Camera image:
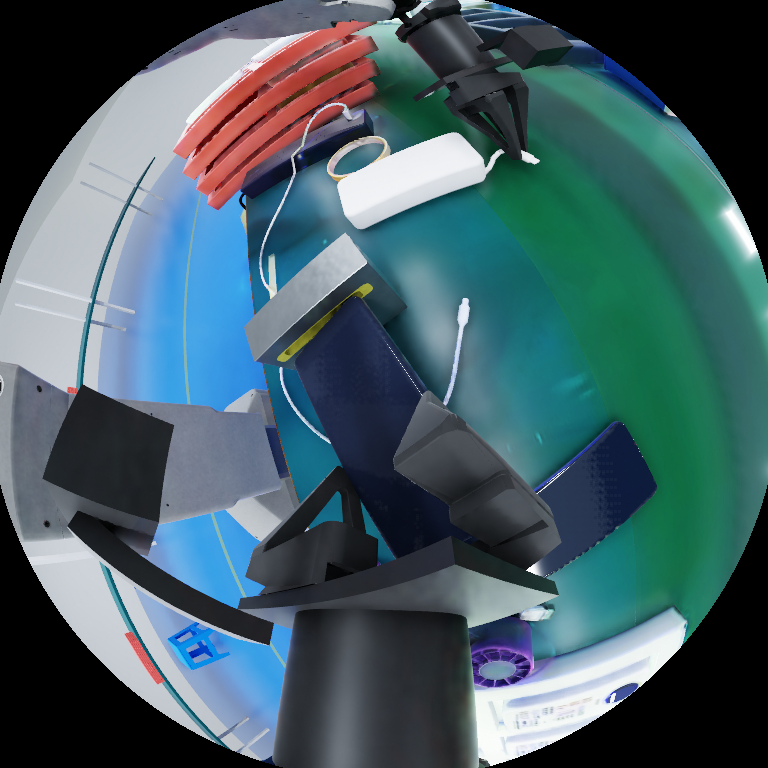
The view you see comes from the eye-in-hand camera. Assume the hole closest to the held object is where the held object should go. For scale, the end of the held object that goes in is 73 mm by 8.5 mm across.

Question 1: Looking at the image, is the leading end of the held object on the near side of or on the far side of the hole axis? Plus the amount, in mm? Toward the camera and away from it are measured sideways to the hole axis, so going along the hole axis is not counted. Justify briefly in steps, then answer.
Leading end at (323, 329), hole at (321, 324)
Gap along the axis ≈ 2.7 mm
Pushed straight in, it lands at (322, 326)
Its miss has a component of 2.2 px to the far side
Scale that way ≈ 0.76 px/mm
Offset = 2.2 / 0.76 = 2.9 mm
Answer: Far side, 2.9 mm

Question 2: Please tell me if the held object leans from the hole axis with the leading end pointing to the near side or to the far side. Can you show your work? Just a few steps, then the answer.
Leading end at (323, 329)
50 mm back along its center line: (354, 383)
If it were straight, that would be at (353, 387)
The difference has a component of 2.8 px to the near side
At about 0.52 px/mm, that's 2.8 / 0.52 = 5.4 mm
Its rear end leans asin(5.4 / 50) = 6° that way, so its leading end points to the far side
Answer: Far side

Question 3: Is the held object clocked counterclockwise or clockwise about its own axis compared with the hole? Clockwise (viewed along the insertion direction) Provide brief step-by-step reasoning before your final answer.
Across its leading end, its midline runs from (297, 360) to (354, 295)
Matched to the hole, that would run from (293, 358) to (358, 298)
So it's rolled about 7° counterclockwise
Answer: Counterclockwise

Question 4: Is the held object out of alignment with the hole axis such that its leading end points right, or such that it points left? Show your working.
Leading end at (323, 329)
50 mm back along its center line: (354, 383)
If it were straight, that would be at (353, 387)
The difference has a component of 2.6 px right
At about 1.56 px/mm, that's 2.6 / 1.56 = 1.7 mm
Its rear end leans asin(1.7 / 50) = 2° that way, so its leading end points left
Answer: Left

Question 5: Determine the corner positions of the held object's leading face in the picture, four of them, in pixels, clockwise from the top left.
(351, 293), (358, 297), (301, 360), (293, 359)

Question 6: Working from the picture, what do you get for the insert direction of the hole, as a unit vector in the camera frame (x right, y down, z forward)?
[-0.47, -0.83, 0.29]

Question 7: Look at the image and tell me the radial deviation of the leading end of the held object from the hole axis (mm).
2.9 mm
